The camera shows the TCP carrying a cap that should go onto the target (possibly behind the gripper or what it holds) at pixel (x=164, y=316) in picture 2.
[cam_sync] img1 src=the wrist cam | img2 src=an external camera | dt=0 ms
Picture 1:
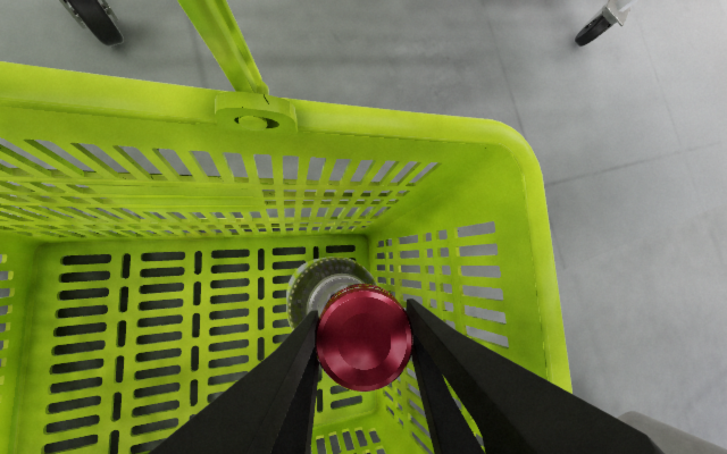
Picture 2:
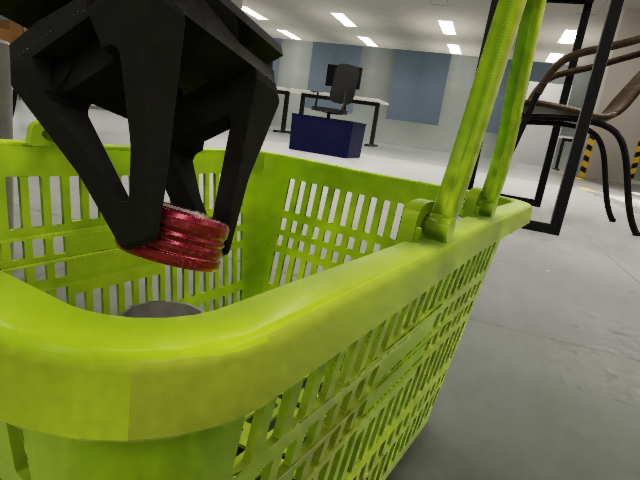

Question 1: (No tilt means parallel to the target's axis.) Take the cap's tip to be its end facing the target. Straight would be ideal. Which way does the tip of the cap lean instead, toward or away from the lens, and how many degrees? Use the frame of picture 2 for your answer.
Toward the lens, 10°
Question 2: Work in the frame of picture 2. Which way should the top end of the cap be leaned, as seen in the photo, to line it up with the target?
Left
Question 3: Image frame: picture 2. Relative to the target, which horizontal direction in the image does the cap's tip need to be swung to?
Right
